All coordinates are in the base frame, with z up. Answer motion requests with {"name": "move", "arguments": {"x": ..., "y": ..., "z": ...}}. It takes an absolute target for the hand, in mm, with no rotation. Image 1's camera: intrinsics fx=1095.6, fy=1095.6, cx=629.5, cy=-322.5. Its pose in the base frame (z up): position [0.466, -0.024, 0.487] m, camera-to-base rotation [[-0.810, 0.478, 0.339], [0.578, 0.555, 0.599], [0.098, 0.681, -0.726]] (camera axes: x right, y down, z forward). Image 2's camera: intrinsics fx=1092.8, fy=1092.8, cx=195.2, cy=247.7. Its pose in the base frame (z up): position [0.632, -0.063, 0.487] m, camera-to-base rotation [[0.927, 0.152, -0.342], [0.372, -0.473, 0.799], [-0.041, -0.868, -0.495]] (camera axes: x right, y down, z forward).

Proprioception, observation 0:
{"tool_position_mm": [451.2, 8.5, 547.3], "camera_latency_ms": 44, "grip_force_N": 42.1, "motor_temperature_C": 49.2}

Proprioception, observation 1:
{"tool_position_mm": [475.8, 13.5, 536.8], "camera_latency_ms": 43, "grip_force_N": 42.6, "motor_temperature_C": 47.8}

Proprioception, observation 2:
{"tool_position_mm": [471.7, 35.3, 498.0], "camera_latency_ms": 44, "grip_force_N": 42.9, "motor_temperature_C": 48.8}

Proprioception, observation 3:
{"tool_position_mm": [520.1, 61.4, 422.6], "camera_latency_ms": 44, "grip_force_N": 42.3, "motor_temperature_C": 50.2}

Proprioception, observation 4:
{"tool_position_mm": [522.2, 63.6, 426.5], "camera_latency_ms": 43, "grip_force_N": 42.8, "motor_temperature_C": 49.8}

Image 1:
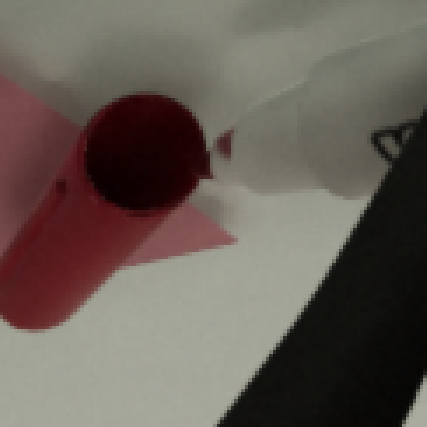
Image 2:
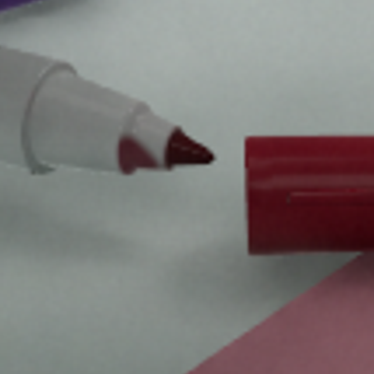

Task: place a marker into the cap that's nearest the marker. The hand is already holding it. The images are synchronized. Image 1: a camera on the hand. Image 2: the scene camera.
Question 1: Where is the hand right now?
[522.2, 63.6, 426.5]
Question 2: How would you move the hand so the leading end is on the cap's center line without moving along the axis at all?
{"name": "move", "arguments": {"x": 523.9, "y": 58.9, "z": 423.5}}
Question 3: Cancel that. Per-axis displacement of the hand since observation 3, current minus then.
[2.1, 2.2, 3.9]
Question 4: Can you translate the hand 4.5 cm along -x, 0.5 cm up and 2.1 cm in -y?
{"name": "move", "arguments": {"x": 477.2, "y": 42.6, "z": 431.5}}
